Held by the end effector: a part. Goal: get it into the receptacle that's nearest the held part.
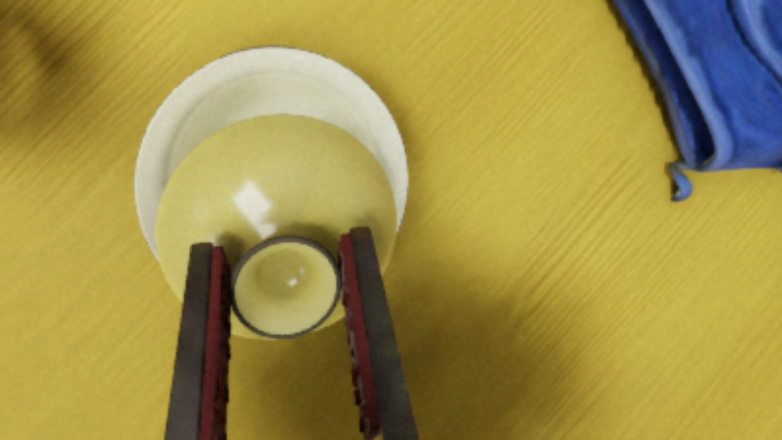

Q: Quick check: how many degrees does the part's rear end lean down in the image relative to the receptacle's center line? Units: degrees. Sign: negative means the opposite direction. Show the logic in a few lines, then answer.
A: Leading end at (280, 229)
30 mm back along its center line: (286, 286)
If it were straight, that would be at (282, 269)
The difference has a component of 18.8 px down in the image
At about 4.01 px/mm, that's 18.8 / 4.01 = 4.7 mm
Its rear end leans asin(4.7 / 30) = 9° that way, so its leading end points up in the image
So: 9
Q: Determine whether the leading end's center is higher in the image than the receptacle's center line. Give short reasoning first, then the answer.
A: Leading end at (280, 229), receptacle at (276, 182)
Gap along the axis ≈ 7.8 mm
Pushed straight in, it lands at (280, 222)
Its miss has a component of 39.5 px down in the image
Scale that way ≈ 3.01 px/mm
Offset = 39.5 / 3.01 = 13.1 mm
So: no
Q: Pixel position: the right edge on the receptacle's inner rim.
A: (404, 179)
